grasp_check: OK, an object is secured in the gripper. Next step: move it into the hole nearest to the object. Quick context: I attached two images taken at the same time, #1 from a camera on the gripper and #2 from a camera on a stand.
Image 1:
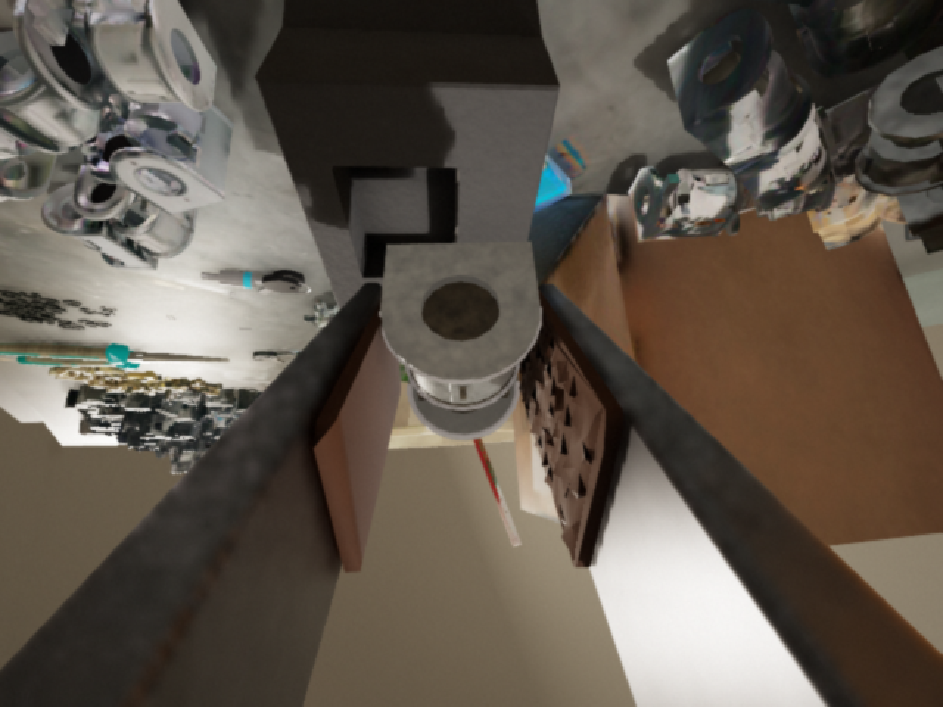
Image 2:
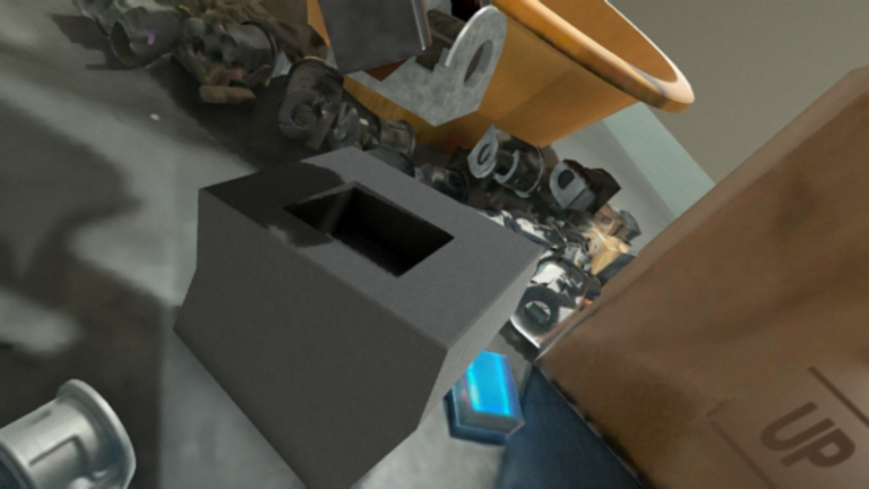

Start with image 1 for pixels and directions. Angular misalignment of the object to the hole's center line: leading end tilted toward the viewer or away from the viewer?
Toward

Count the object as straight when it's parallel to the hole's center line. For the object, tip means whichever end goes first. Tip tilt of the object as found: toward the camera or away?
As found, the tip is tilted 5° toward the camera.

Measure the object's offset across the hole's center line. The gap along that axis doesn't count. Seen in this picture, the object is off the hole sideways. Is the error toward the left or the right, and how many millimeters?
Toward the right, 15 mm

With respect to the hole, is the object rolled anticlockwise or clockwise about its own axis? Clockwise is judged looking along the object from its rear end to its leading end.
Anticlockwise

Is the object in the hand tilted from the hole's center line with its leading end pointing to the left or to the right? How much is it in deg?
0°

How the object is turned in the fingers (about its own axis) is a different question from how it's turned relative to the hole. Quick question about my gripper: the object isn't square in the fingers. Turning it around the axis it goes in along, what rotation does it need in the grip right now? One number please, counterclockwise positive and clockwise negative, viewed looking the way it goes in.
-2°

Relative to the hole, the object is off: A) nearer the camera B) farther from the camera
A

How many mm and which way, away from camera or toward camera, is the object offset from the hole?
10 mm toward the camera.
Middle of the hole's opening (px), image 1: [403, 230]
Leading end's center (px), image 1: [461, 298]
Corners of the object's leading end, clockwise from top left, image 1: [386, 244], [531, 241], [513, 336], [411, 339]
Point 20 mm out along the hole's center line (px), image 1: [400, 278]
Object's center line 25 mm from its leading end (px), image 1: [463, 397]
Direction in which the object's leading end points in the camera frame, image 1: [-0.03, -0.88, 0.47]
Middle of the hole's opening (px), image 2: [372, 223]
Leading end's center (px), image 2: [405, 88]
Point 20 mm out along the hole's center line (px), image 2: [387, 161]
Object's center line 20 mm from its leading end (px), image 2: [428, 17]
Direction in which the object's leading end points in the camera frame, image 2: [-0.33, 0.77, 0.55]
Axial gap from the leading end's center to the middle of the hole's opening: 0.036 m
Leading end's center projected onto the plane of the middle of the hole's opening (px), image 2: [379, 194]
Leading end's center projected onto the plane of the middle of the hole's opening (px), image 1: [456, 203]
